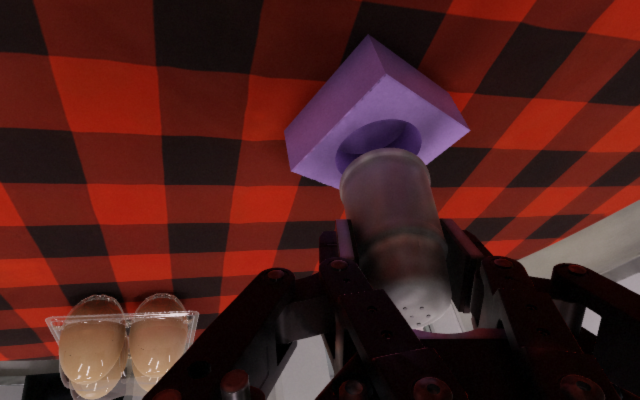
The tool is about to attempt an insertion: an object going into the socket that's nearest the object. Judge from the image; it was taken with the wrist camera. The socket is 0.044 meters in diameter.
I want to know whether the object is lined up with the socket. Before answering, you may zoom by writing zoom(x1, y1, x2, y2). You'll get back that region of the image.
zoom(210, 90, 520, 400)
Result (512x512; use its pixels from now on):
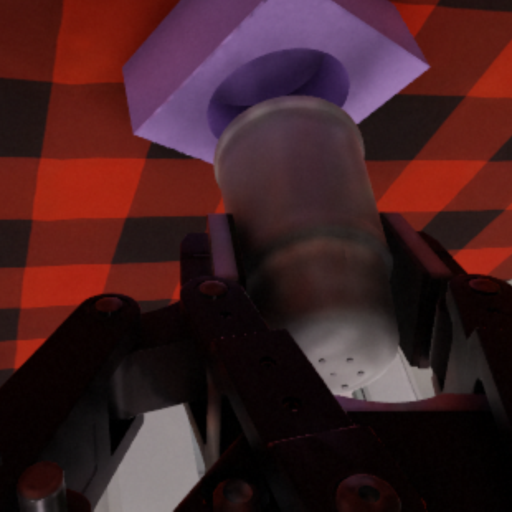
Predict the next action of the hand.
Swing the object's rear end 4 deg to the right and 16 deg further from the camera, pivoting on its leading end. Shift the object 3 mm to the right and 4 mm nearer to the camera. Then guide it straight in.
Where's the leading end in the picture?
(287, 156)
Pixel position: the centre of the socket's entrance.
(278, 104)
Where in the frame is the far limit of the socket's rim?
(292, 145)
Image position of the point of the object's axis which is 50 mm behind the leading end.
(316, 288)
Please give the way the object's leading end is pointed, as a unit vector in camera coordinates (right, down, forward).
[-0.01, -0.64, 0.76]
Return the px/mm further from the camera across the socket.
2.1
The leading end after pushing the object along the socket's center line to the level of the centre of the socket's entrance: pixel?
(272, 114)
